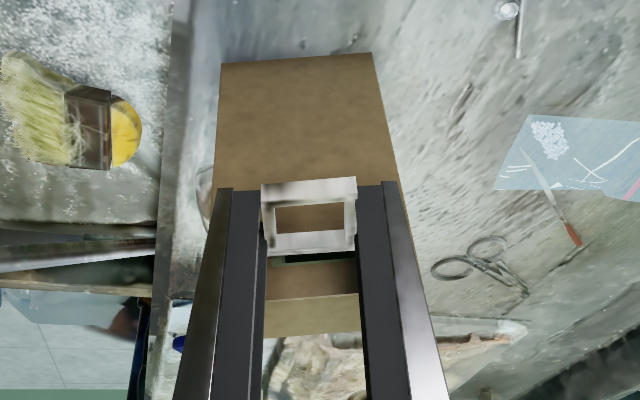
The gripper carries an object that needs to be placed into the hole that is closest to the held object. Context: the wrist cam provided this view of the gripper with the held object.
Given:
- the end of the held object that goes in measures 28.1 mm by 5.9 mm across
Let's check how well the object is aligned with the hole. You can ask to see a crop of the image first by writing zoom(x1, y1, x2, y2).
zoom(210, 120, 440, 350)
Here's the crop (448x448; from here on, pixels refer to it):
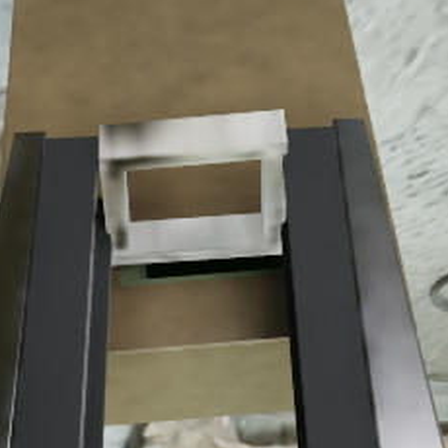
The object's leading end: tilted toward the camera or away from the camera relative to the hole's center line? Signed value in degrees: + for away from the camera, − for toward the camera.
0
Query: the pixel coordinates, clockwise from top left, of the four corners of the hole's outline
(139, 228), (331, 213), (339, 263), (140, 279)
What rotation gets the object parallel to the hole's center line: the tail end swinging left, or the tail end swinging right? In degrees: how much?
right, 1°
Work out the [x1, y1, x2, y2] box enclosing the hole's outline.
[139, 213, 339, 279]
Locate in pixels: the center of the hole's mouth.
(237, 245)
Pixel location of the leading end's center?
(196, 244)
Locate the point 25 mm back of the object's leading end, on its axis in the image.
(184, 147)
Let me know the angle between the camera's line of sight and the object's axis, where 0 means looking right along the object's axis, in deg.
34°
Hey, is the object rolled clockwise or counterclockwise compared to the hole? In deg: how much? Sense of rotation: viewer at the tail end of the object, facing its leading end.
clockwise, 1°
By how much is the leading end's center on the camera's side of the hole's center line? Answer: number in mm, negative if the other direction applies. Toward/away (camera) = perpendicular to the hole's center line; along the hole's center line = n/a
0.5
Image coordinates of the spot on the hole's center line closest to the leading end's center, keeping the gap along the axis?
(237, 239)
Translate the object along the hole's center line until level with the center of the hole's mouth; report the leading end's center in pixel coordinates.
(197, 251)
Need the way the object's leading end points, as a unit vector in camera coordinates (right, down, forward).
[0.05, 0.62, 0.78]
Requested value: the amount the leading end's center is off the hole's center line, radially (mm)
6.7 mm
